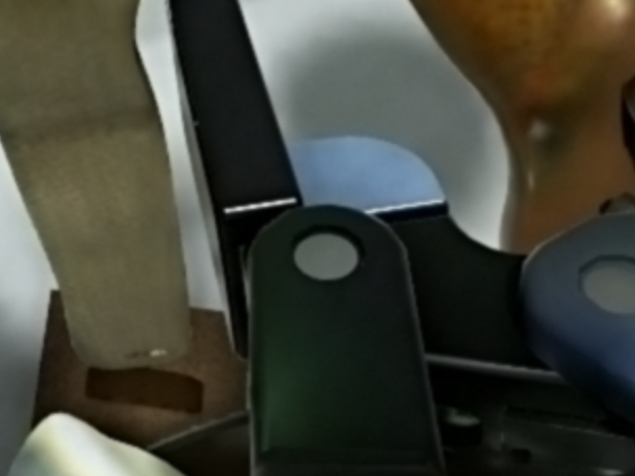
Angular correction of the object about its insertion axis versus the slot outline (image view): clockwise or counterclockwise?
clockwise
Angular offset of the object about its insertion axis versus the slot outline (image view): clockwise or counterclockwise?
counterclockwise
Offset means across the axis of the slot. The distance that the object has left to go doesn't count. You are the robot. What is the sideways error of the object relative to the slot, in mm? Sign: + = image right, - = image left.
-1.0 mm
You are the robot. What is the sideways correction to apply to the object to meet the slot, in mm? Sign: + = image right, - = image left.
+1.0 mm
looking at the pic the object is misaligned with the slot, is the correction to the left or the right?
to the right
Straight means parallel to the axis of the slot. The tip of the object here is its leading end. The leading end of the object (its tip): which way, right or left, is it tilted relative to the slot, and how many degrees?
Right, 5°
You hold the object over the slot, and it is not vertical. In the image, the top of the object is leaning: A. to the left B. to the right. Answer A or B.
A
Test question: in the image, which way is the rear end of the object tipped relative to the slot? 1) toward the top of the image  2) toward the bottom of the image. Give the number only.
2
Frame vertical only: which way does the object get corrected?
Toward the bottom
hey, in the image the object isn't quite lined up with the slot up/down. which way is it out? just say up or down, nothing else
up
